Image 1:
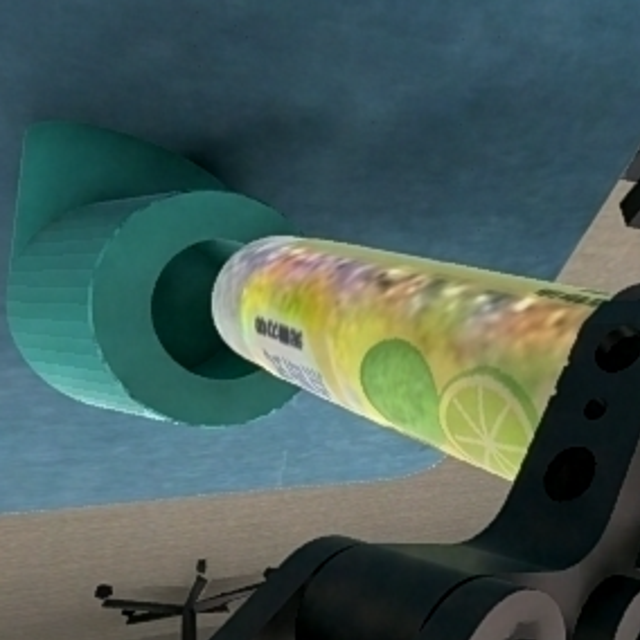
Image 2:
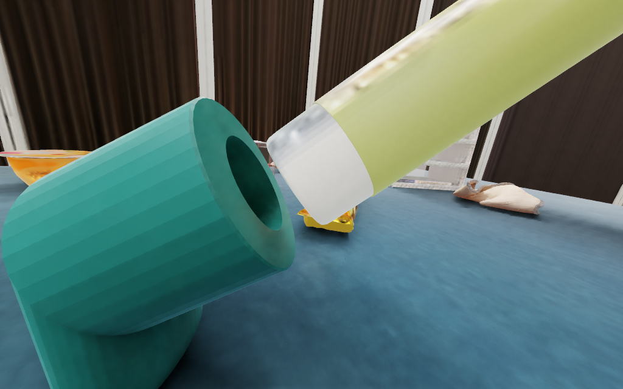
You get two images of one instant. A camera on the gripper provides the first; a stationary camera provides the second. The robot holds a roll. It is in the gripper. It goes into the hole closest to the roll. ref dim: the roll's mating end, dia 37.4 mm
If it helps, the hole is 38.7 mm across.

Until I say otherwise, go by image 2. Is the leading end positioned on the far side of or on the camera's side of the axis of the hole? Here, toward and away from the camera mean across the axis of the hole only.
camera's side
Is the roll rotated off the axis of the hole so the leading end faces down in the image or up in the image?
down
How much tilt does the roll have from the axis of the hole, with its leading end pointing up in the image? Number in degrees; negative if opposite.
-9
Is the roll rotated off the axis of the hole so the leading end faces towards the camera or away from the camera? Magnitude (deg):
towards, 2°
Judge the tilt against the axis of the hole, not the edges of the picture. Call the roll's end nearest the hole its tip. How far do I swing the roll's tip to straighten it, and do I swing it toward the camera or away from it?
2°, away from the camera
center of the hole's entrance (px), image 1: [227, 309]
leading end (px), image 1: [278, 300]
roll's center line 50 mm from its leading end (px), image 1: [378, 331]
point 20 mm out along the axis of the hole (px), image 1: [267, 311]
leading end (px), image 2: [294, 184]
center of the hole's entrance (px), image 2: [258, 183]
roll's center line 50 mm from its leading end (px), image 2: [415, 102]
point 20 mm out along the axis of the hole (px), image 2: [306, 161]
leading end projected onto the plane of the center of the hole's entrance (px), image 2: [261, 199]
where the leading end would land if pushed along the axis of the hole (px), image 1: [252, 299]
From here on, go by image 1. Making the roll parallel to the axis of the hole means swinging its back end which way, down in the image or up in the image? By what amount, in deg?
up, 8°
